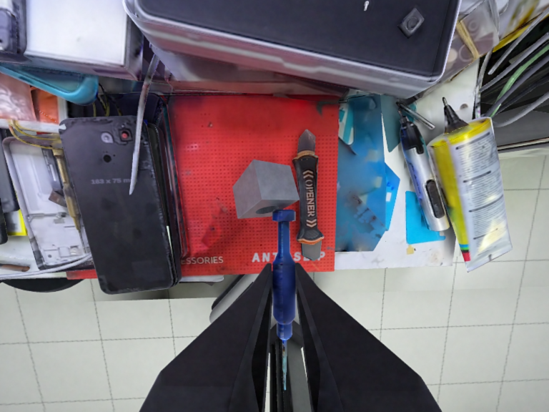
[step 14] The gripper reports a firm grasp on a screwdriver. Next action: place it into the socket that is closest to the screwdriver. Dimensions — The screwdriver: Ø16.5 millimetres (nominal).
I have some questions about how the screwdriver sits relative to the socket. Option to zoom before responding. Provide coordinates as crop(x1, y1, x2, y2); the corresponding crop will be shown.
crop(230, 170, 370, 310)
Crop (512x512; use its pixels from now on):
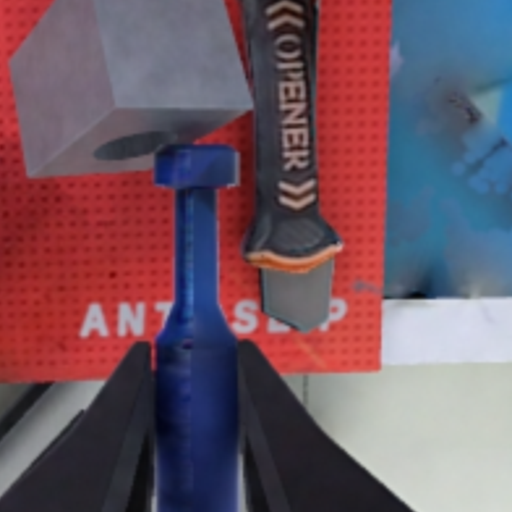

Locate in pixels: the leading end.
[195, 146]

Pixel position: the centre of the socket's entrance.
[135, 146]

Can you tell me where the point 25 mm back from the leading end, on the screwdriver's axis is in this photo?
[196, 276]

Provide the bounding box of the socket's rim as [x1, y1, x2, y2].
[92, 131, 177, 160]

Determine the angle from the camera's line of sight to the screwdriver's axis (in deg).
86

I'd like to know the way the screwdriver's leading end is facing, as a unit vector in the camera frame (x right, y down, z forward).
[0.00, -1.00, 0.09]

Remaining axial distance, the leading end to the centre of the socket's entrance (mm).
3.2 mm

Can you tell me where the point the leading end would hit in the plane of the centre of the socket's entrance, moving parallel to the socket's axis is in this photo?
[191, 130]

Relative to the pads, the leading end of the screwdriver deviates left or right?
Right

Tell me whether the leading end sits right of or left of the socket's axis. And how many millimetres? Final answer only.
11.7 mm right

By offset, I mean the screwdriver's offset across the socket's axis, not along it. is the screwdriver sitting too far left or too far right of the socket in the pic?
too far right

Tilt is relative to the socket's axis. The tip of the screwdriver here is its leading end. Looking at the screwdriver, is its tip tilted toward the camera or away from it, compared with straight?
toward

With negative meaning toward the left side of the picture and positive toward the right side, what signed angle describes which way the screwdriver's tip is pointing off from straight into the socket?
+13°
